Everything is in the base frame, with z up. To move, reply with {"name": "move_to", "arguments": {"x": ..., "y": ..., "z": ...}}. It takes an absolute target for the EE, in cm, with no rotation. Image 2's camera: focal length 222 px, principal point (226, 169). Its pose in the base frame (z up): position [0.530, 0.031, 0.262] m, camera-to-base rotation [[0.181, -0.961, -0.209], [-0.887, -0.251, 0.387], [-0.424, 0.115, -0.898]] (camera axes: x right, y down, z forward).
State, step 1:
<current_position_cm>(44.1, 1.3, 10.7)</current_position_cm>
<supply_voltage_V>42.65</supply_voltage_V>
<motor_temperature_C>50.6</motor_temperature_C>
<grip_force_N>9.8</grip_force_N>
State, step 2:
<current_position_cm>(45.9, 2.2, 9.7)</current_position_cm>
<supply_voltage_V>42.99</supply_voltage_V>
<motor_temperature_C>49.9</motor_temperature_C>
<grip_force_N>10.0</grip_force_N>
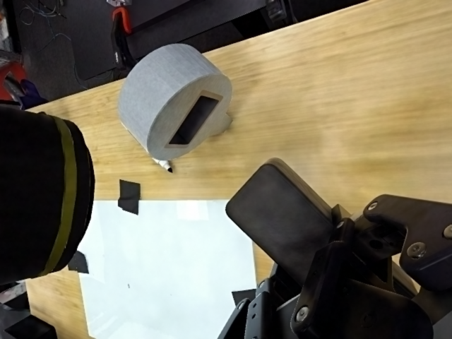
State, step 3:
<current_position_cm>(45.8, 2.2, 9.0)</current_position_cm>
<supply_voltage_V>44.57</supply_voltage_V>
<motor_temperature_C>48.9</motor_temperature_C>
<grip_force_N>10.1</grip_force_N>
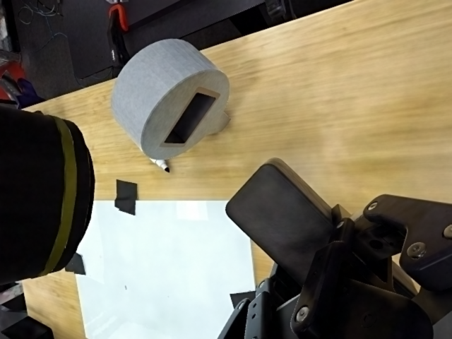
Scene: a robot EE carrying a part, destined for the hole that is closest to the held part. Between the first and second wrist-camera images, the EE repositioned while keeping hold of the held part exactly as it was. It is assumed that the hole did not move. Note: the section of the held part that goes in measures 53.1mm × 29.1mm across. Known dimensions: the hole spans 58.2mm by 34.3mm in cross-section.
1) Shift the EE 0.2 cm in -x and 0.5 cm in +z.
{"name": "move_to", "arguments": {"x": 45.6, "y": 2.2, "z": 9.5}}
